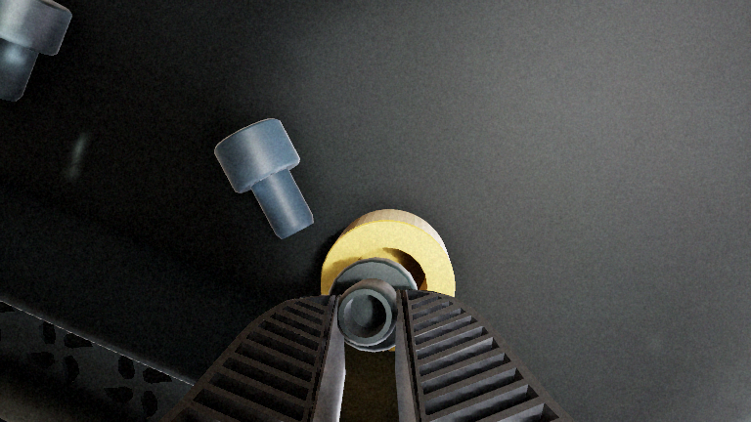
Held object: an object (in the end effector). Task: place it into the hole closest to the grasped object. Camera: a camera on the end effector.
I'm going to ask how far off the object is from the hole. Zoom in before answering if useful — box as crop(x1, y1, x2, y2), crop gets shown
crop(280, 210, 470, 400)
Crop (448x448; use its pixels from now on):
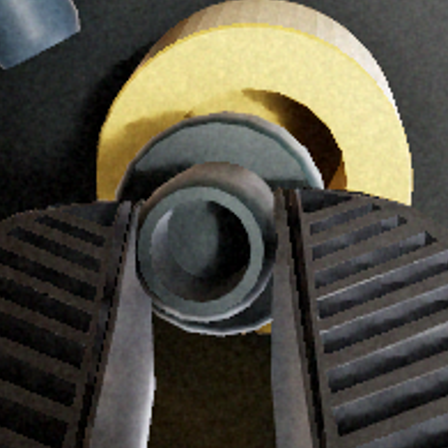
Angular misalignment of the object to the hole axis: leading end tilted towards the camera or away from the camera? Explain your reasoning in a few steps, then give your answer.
If it were straight, the object would be seen about 18° from end-on
It's seen about 7° from end-on
Its tail end leans 18 - 7 = 11° towards the camera, so its leading end points away from the camera
Answer: Away
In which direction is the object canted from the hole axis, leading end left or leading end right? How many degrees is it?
Right, 3°
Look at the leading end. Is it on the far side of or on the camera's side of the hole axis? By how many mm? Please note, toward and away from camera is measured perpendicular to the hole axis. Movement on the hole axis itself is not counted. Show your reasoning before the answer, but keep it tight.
Leading end at (228, 209), hole at (251, 182)
Gap along the axis ≈ 9.6 mm
Pushed straight in, it lands at (234, 183)
Its miss has a component of 4.5 px away from the camera
Scale that way ≈ 8.76 px/mm
Offset = 4.5 / 8.76 = 0.5 mm
Answer: Far side, 0.5 mm
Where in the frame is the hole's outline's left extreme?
(157, 164)
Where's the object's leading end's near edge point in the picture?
(247, 112)
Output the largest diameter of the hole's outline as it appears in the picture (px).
191 px
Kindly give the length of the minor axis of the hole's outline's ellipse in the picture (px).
183 px
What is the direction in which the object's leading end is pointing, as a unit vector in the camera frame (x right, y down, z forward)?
[0.07, 0.06, 1.00]
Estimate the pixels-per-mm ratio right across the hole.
9.0
